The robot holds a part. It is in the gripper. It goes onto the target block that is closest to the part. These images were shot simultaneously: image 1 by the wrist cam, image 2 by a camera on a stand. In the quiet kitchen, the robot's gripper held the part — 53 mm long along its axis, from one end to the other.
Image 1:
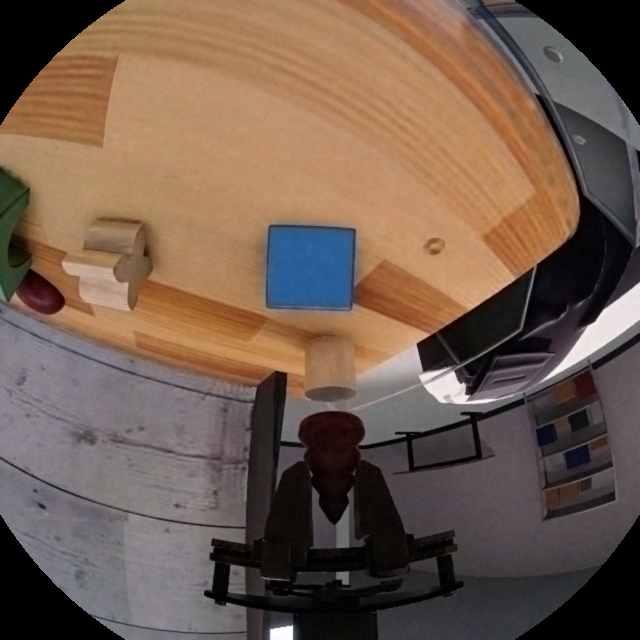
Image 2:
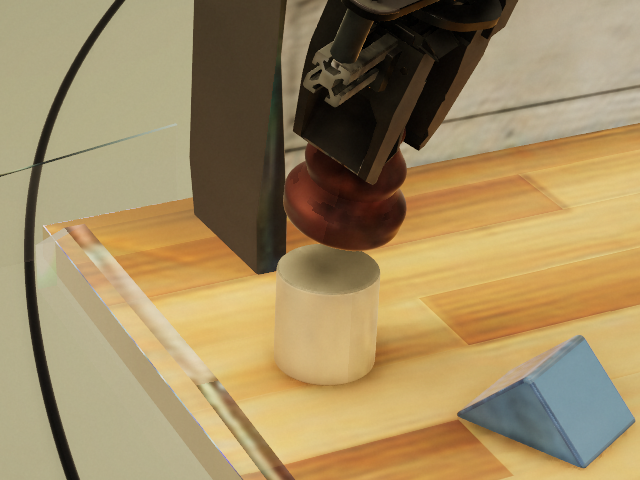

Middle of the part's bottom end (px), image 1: (331, 421)
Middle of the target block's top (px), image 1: (330, 395)
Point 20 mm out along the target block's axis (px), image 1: (331, 431)
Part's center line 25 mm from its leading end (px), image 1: (332, 468)
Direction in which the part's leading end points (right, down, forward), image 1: [-0.01, -0.69, 0.73]
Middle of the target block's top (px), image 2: (328, 267)
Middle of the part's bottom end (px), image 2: (338, 221)
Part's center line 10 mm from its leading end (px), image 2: (347, 191)
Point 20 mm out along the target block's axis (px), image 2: (331, 202)
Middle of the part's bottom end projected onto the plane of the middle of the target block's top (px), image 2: (336, 269)
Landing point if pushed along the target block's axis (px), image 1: (330, 394)
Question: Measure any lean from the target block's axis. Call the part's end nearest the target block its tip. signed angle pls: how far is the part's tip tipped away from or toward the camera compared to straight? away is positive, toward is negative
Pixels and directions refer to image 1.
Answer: +13°
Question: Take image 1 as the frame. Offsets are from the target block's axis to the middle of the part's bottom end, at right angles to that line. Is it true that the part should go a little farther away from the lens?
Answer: Yes
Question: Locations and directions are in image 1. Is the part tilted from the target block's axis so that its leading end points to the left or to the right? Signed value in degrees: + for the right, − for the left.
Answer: -1
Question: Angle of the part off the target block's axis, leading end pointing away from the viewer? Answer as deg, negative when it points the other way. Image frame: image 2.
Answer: 7
